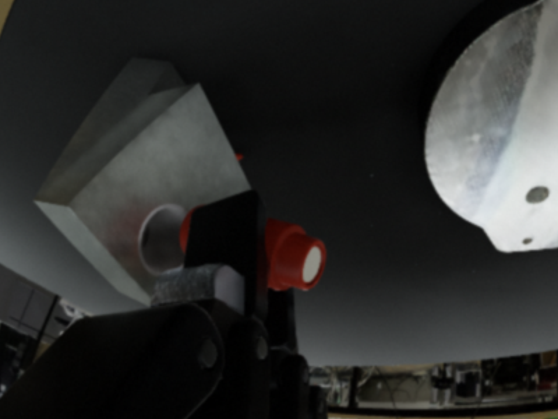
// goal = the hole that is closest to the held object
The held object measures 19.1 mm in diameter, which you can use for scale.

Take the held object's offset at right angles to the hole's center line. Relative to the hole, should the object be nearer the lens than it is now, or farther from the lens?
Nearer
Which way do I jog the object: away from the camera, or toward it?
toward
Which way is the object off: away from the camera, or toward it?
away
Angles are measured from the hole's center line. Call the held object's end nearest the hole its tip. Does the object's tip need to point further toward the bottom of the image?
Yes
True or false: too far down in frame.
False
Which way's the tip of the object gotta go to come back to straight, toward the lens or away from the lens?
Toward
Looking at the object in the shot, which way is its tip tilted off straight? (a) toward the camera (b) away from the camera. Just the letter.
b
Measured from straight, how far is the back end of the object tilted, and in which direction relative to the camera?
2°, toward the camera
